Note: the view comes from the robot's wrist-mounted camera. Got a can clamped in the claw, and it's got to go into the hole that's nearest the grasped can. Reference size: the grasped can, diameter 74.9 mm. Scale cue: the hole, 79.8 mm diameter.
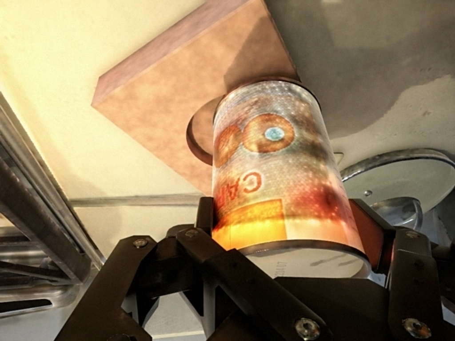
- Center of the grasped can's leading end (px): (266, 122)
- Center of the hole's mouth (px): (239, 135)
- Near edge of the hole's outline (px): (228, 93)
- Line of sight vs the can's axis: 43 degrees
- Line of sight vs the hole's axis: 45 degrees
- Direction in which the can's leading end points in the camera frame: [-0.01, -0.78, 0.62]
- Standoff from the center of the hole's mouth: 4.7 mm
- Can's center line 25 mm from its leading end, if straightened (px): (272, 148)
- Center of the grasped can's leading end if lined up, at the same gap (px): (240, 140)
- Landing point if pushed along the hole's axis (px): (264, 118)
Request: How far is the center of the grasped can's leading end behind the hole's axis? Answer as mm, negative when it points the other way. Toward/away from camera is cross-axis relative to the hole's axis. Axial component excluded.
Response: -11.6
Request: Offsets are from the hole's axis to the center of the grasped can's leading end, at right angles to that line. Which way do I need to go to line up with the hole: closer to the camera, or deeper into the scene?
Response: Deeper into the scene.
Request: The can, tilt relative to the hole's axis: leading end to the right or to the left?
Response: Right
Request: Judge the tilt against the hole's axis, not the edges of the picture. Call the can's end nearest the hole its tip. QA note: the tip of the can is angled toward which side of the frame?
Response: Right
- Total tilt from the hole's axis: 5 degrees
